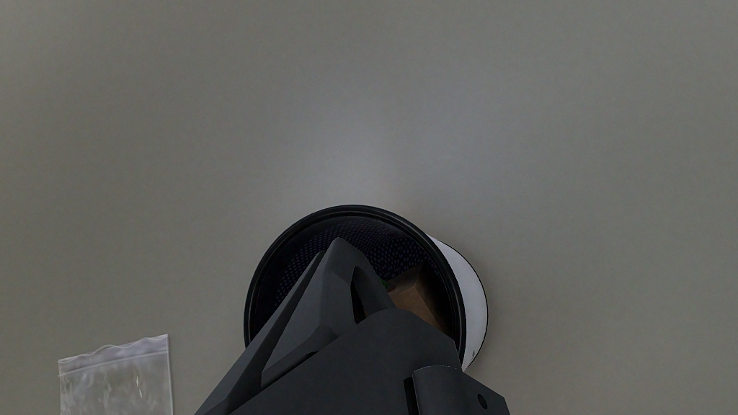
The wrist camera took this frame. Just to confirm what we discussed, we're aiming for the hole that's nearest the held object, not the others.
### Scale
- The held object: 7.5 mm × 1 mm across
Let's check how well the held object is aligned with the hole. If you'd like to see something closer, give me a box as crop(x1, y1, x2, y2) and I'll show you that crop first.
crop(330, 230, 430, 330)
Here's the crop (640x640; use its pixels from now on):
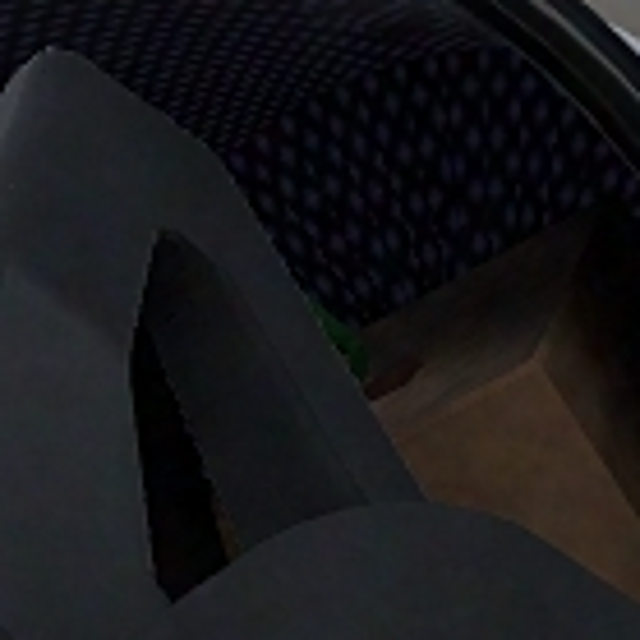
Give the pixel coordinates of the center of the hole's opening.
(349, 404)
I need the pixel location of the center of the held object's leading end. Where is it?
(350, 392)
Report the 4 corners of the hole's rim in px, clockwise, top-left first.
(286, 427), (432, 349), (414, 380), (265, 459)
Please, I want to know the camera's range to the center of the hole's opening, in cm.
18.9 cm
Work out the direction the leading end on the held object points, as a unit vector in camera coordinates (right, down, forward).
[0.70, 0.63, 0.34]
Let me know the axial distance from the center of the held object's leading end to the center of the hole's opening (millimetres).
1.4
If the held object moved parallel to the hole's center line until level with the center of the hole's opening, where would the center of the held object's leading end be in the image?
(362, 411)
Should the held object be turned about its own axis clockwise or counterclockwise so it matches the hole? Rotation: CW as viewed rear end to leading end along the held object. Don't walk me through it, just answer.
Counterclockwise
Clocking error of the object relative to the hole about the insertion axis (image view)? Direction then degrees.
CW 11 deg
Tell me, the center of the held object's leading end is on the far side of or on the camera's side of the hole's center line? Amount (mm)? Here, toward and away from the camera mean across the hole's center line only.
4.0 mm to the camera's side
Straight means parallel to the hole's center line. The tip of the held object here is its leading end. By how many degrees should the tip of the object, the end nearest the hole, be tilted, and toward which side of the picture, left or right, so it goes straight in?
16° to the left
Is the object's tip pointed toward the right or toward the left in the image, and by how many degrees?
Toward the right, 16°
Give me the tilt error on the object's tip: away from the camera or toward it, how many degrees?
Away from the camera, 18°
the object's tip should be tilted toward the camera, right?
yes
